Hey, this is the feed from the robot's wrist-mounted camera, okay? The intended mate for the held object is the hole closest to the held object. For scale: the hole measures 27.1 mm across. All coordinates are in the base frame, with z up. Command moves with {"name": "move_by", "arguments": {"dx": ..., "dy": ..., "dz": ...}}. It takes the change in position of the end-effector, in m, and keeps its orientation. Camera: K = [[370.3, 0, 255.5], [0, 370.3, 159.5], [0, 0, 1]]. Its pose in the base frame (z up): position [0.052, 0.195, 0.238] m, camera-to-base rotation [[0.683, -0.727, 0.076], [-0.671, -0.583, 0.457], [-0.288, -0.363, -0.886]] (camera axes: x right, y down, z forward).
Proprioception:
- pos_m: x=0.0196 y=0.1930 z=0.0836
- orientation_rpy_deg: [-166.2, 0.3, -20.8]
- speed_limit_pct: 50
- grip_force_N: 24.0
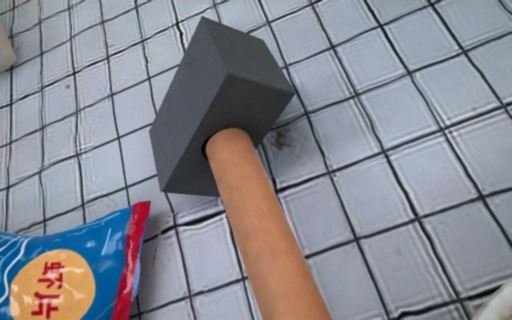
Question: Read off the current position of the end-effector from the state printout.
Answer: x=0.0196 y=0.1930 z=0.0836
